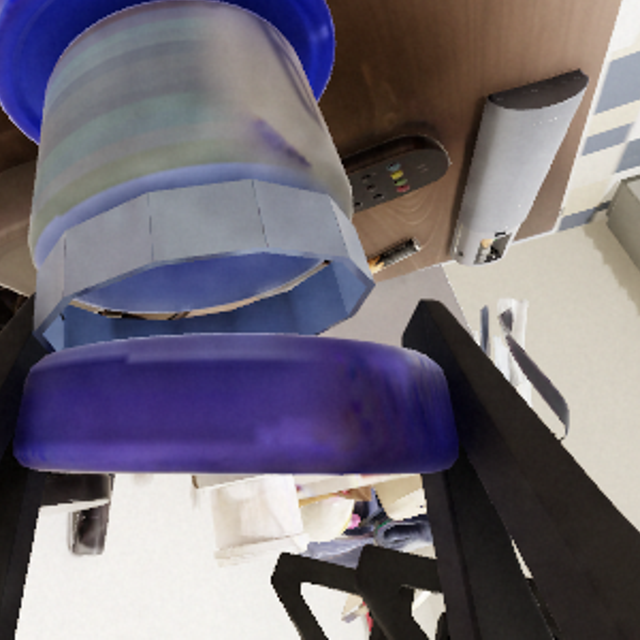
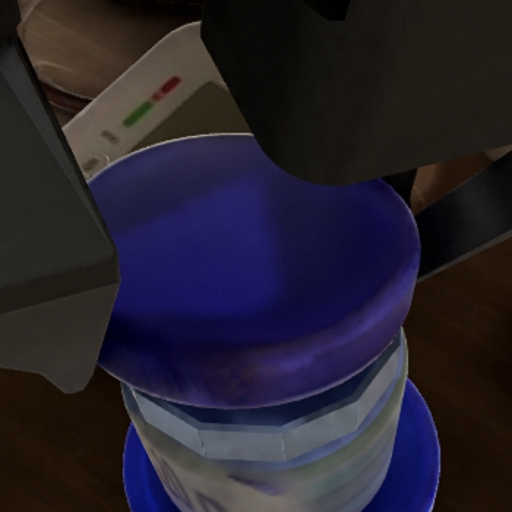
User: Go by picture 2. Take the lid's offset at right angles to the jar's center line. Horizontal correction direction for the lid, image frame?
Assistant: right
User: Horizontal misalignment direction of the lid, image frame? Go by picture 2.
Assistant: left
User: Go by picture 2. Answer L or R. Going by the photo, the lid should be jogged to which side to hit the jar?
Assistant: R
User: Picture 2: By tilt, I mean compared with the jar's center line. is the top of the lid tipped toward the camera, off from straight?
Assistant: no
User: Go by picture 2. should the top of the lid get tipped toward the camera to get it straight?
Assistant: yes
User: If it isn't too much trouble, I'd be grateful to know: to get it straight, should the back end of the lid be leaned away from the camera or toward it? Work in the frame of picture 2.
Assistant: Toward
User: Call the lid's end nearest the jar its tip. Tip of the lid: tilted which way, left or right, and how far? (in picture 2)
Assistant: 7° to the left
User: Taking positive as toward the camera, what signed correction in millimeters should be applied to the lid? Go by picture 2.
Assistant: -1.1 mm
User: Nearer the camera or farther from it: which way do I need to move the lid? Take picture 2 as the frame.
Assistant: Farther from it.
